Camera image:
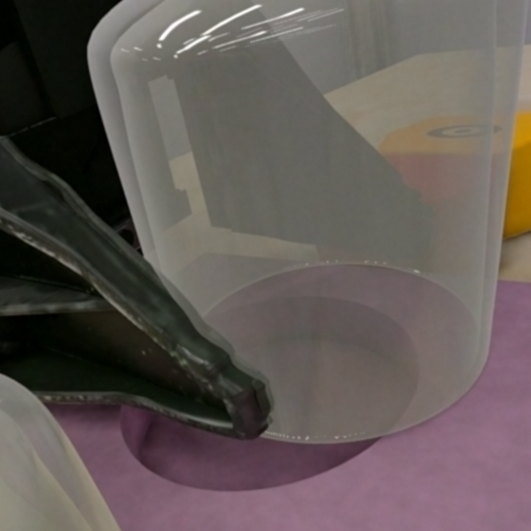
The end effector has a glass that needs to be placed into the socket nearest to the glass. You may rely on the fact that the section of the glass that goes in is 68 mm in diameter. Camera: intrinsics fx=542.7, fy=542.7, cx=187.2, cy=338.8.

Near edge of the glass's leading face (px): [358, 442]
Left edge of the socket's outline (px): [120, 407]

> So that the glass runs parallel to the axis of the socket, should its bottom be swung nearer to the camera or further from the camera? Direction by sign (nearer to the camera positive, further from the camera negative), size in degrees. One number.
+3

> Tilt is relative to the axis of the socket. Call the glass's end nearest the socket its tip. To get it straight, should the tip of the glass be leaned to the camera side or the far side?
Lean it 3° to the camera side.
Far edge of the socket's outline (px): [248, 304]

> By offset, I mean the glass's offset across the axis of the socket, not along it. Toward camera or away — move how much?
3.9 mm toward the camera.

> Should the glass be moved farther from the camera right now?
No
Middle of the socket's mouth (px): [259, 374]
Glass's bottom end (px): [321, 334]

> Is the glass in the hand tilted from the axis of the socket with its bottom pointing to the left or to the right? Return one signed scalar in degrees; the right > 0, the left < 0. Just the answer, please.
-5
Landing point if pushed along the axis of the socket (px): [324, 348]
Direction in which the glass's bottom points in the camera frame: [0.22, 0.80, 0.56]
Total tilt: 6°
